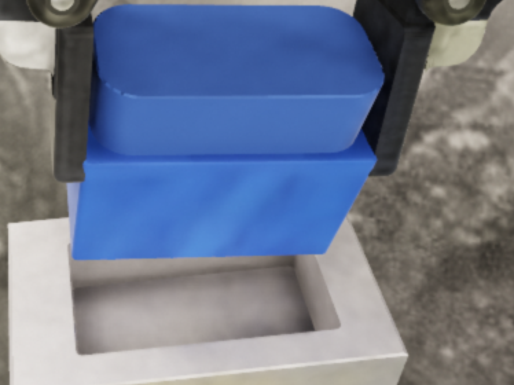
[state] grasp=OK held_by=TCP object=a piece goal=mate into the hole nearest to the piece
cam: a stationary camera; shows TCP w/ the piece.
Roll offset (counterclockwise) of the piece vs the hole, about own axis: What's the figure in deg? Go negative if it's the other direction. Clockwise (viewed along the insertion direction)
-1
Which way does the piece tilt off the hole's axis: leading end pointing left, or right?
Left
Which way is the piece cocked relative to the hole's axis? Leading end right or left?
Left
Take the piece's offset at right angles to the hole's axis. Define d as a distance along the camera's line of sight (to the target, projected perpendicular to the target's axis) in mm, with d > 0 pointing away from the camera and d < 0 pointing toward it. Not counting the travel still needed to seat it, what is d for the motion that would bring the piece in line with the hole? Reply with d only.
-11
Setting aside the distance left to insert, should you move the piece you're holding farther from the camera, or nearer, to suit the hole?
Nearer
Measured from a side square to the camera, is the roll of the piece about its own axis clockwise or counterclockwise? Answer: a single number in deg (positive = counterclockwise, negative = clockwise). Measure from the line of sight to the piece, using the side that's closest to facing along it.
23
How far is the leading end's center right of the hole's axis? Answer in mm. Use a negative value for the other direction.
-3
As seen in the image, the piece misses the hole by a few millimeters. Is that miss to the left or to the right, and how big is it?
To the left, 3 mm
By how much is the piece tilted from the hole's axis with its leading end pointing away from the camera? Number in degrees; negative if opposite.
5
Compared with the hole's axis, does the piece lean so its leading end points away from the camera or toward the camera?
Away
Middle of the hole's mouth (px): (196, 283)
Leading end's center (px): (191, 202)
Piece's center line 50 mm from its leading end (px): (230, 66)
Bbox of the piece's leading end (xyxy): [64, 152, 327, 261]
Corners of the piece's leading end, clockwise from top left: (64, 155), (295, 152), (327, 254), (71, 261)
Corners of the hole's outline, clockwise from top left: (67, 242), (301, 219), (342, 328), (76, 356)
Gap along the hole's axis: 19 mm
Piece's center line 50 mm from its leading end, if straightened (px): (199, 50)
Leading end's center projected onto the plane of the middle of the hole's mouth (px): (188, 248)
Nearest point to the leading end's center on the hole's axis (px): (199, 238)
